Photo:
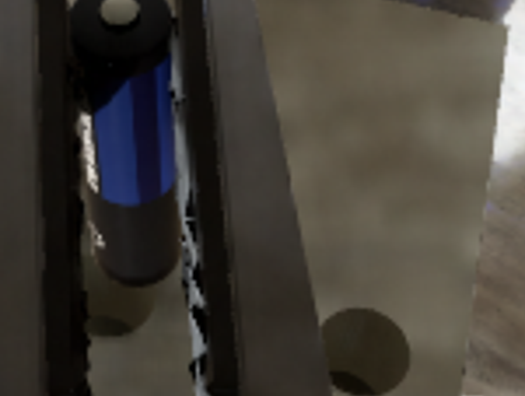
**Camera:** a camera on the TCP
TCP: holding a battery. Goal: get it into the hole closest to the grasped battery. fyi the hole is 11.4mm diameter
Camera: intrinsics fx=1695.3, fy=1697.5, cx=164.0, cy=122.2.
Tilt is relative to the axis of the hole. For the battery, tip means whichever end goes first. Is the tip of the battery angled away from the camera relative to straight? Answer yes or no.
no
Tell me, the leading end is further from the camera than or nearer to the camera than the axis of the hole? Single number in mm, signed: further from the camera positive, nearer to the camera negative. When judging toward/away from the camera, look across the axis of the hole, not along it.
2.1
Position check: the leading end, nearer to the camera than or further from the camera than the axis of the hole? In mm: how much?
2.1 mm further
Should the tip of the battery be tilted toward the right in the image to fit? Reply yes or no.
no
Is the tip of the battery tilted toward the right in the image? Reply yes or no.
yes
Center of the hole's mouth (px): (108, 293)
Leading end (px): (137, 252)
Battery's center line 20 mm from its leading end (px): (130, 154)
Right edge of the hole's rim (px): (156, 298)
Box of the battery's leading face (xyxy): [93, 215, 182, 291]
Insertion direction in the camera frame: [-0.08, 0.53, 0.84]
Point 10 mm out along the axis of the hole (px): (112, 253)
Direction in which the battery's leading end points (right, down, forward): [0.03, 0.58, 0.81]
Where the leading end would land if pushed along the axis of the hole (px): (134, 279)
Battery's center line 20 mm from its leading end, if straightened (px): (149, 164)
